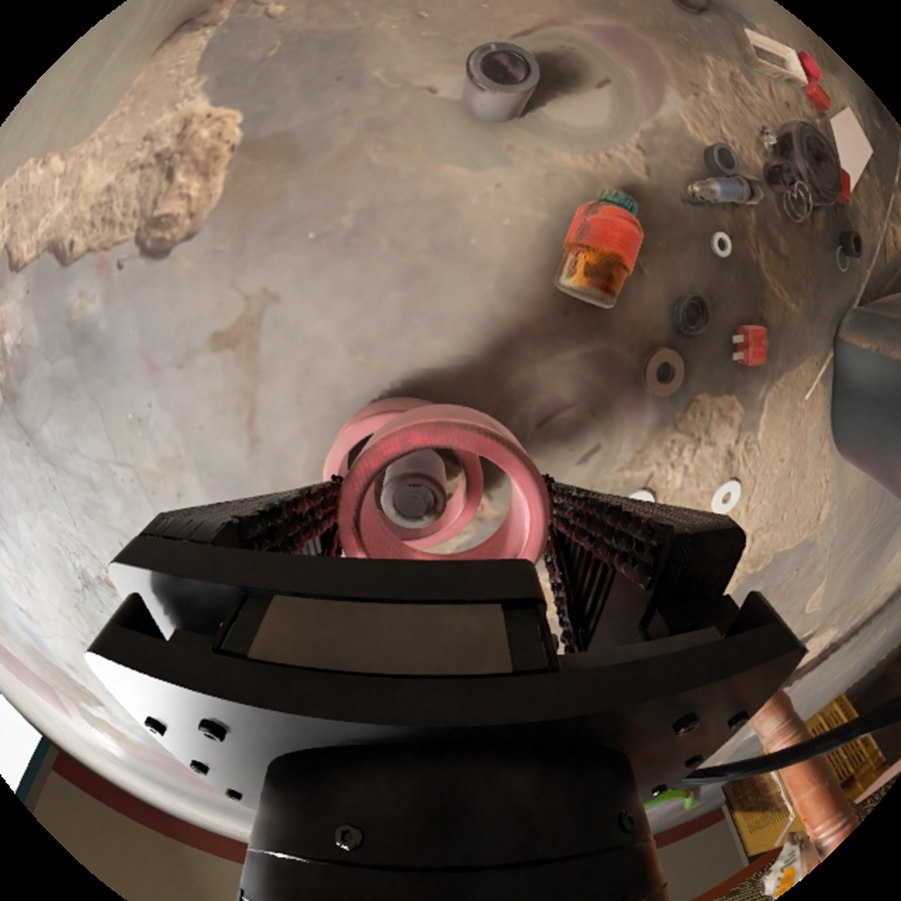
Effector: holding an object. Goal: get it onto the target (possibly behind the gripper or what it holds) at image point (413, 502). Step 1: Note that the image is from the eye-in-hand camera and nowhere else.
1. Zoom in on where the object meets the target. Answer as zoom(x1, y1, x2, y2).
zoom(270, 370, 580, 680)
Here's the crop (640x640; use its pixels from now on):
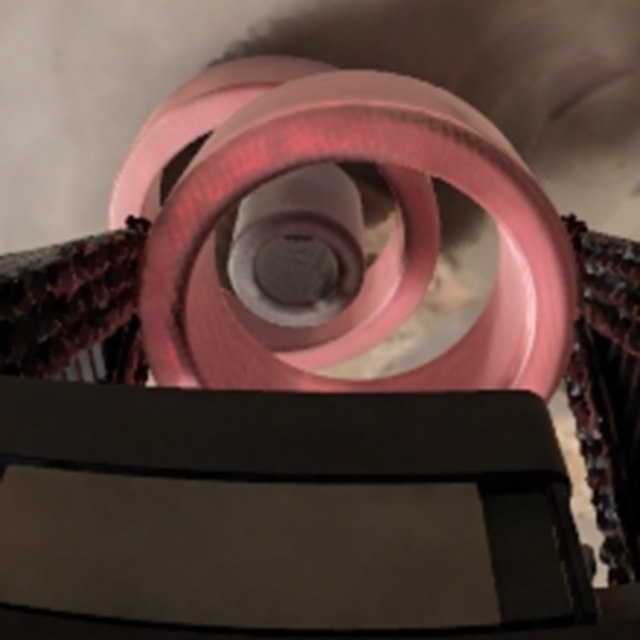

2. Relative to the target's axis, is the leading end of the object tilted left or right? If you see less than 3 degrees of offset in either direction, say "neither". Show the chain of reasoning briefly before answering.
Leading end at x=357, y=255
20 mm back along its center line: x=358, y=303
If it were straight, that would be at x=360, y=316
The difference has a component of 3.0 px left
At about 6.1 px/mm, that's 3.0 / 6.1 = 0.5 mm
Its rear end leans asin(0.5 / 20) = 1° that way, so its leading end points right
So: neither

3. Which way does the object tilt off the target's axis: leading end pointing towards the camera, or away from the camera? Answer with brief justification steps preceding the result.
Leading end at x=357, y=255
20 mm back along its center line: x=358, y=303
If it were straight, that would be at x=360, y=316
The difference has a component of 12.3 px towards the camera
At about 5.02 px/mm, that's 12.3 / 5.02 = 2.5 mm
Its rear end leans asin(2.5 / 20) = 7° that way, so its leading end points away from the camera
So: Away

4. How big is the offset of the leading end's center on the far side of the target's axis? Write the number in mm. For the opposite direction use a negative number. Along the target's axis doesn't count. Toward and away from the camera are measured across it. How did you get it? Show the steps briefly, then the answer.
Leading end at x=357, y=255, target at x=296, y=272
Gap along the axis ≈ 9.7 mm
Pushed straight on, it lands at x=355, y=230
Its miss has a component of 42.4 px towards the camera
Scale that way ≈ 4.32 px/mm
Offset = 42.4 / 4.32 = 9.8 mm
So: -9.8

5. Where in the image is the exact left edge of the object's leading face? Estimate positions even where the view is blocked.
x=172, y=250

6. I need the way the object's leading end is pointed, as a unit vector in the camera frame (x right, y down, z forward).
[-0.03, -0.29, 0.96]

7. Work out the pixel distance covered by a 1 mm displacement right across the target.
4.9

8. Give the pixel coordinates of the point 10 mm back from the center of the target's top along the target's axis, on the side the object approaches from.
x=294, y=299

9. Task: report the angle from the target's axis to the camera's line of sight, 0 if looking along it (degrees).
32
